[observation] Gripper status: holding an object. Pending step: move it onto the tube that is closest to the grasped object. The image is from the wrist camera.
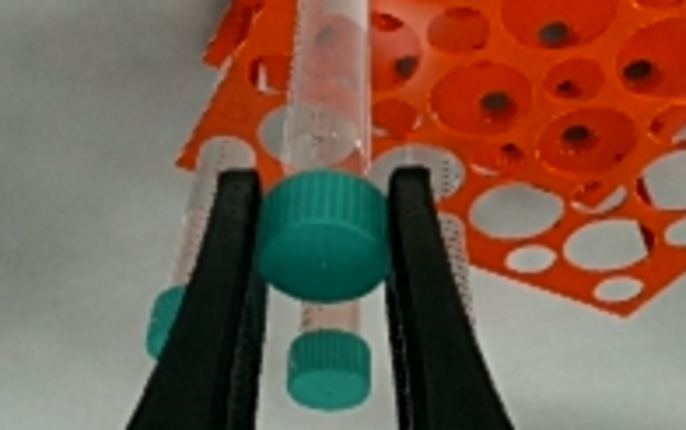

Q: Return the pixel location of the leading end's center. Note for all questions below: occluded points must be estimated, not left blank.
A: [326, 211]
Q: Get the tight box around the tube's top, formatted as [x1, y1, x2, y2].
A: [281, 131, 370, 192]
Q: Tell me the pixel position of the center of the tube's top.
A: [325, 163]
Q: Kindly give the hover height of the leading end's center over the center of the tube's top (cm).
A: 1.6
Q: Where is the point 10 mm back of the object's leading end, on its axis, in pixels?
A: [323, 263]
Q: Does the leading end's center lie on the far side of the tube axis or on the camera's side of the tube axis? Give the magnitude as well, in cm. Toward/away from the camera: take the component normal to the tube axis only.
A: 0.6 cm to the camera's side
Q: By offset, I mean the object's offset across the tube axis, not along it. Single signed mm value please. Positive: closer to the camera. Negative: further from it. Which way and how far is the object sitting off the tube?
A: 6
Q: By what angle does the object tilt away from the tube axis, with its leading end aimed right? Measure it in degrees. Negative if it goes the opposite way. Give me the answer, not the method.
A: 0
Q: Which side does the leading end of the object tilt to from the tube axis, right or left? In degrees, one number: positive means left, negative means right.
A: 0
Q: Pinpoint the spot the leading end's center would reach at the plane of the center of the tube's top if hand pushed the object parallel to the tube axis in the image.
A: [329, 142]
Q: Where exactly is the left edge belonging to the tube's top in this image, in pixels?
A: [280, 160]
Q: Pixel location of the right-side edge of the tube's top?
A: [370, 165]
